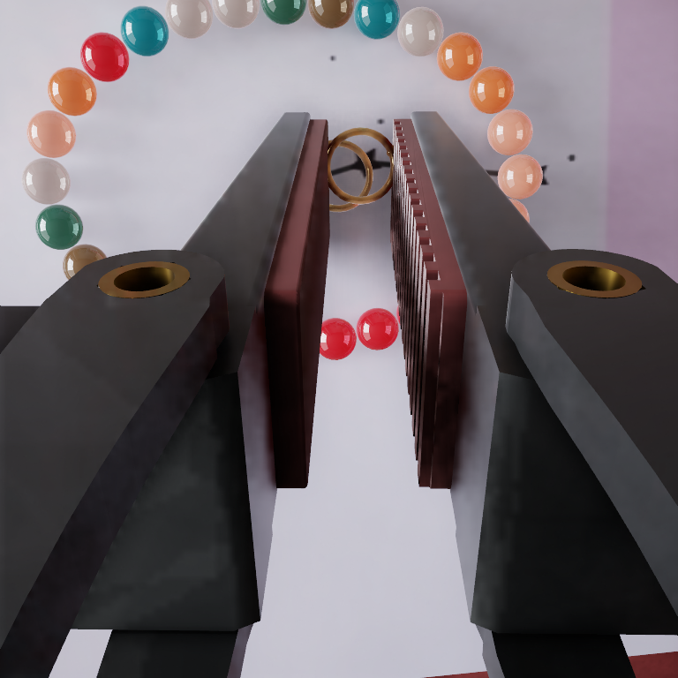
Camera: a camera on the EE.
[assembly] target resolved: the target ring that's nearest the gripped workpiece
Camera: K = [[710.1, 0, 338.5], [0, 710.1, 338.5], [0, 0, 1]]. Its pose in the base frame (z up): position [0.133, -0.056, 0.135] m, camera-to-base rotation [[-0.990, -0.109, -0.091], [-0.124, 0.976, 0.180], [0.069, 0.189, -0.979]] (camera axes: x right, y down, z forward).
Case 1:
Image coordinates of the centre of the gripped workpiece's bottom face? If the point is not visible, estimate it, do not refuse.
(362, 165)
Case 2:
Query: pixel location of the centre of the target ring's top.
(336, 173)
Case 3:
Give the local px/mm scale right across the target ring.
5.7
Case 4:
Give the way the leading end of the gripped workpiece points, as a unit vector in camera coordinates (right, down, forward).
[0.02, -0.24, 0.97]
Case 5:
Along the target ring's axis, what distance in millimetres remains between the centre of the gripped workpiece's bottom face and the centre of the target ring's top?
Can't tell exactly from nearly end-on: roughly 0 to 14 mm. A side view would settle it.
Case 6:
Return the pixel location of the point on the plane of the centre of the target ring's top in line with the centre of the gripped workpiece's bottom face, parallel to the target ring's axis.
(360, 166)
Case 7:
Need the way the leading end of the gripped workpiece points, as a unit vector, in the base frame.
[-0.08, -0.06, -0.99]
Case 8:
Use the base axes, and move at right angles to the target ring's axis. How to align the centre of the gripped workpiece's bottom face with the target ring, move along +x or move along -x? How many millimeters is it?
4 mm +x
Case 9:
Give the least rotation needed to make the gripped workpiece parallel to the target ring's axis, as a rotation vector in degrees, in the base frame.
[3, -5, 0]
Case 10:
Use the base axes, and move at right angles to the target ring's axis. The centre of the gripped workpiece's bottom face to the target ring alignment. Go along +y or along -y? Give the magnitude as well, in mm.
2 mm +y
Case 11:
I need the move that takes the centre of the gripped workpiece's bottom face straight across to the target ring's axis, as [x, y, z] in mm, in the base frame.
[3.9, 1.7, 0.0]
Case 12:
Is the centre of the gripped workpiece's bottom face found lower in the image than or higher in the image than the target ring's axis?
Higher
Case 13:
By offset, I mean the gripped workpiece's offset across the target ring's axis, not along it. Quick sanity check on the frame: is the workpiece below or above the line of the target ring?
Above
